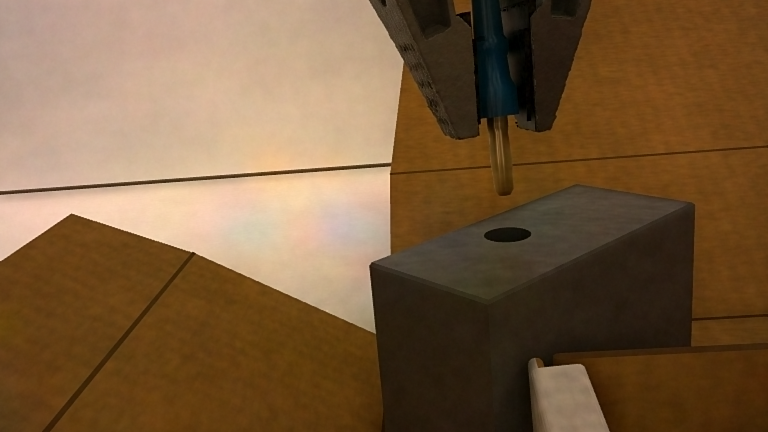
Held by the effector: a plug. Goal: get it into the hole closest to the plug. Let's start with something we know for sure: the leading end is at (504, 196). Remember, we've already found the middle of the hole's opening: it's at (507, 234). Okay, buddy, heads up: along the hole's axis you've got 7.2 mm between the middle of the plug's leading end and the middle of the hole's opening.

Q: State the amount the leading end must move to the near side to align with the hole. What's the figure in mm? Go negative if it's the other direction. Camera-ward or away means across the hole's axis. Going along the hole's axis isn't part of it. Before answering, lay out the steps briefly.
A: Leading end at (504, 196), hole at (507, 234)
Gap along the axis ≈ 7.2 mm
Pushed straight in, it lands at (506, 231)
Its miss has a component of 3.0 px to the far side
Scale that way ≈ 1.66 px/mm
Offset = 3.0 / 1.66 = 1.8 mm
Answer: 1.8
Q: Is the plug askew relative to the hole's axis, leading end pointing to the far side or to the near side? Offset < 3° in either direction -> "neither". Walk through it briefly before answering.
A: If it were straight, the plug would be seen about 74° from end-on
It's seen about 84° from end-on
Its rear end leans 84 - 74 = 10° to the far side, so its leading end points to the near side
Answer: near side
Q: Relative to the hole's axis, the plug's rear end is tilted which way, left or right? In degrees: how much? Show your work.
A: Leading end at (504, 196)
30 mm back along its center line: (488, 37)
If it were straight, that would be at (497, 36)
The difference has a component of 9.2 px left
At about 5.51 px/mm, that's 9.2 / 5.51 = 1.7 mm
Its rear end leans asin(1.7 / 30) = 3° that way, so its leading end points right
Answer: left, 3°
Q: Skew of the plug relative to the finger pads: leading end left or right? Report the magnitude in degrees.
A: left, 3°
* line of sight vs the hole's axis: 71°
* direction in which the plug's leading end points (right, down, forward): [0.12, 0.99, 0.12]
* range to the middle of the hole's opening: 15.2 cm
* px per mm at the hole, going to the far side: 1.7
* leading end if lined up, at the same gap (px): (505, 198)
